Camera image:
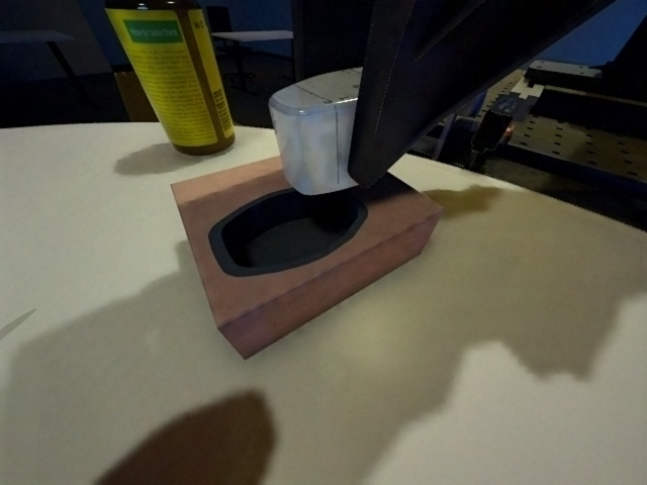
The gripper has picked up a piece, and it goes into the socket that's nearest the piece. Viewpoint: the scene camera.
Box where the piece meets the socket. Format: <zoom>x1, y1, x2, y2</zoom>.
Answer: <zoom>160, 20, 490, 350</zoom>
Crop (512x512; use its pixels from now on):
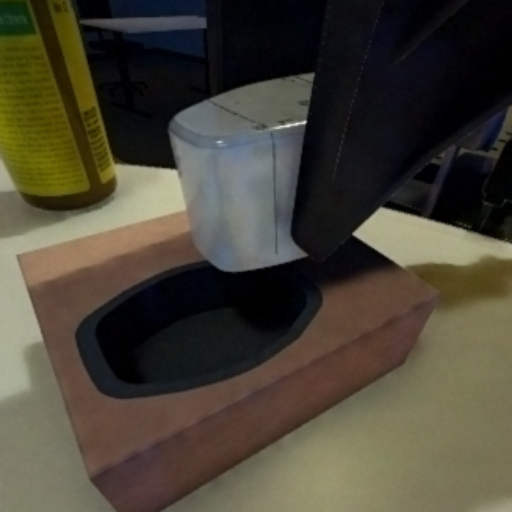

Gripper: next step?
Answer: Tilt the piece's top 5 deg to the right and 2 deg away from the viewer, pivoting on its leading end. Move the piece 18.3 mm to the left and 20.8 mm toward the viewer. Then guide it straight in.

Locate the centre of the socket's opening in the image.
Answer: [206, 311]

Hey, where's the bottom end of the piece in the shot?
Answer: [281, 223]

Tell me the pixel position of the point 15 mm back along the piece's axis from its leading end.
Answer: [280, 161]

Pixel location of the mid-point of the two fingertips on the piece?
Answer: [267, 221]

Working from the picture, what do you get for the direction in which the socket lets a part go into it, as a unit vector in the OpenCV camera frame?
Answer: [-0.02, 0.67, 0.74]

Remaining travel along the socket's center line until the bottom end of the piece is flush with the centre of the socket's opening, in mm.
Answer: 11.7 mm

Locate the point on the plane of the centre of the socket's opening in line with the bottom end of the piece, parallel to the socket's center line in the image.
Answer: [277, 262]
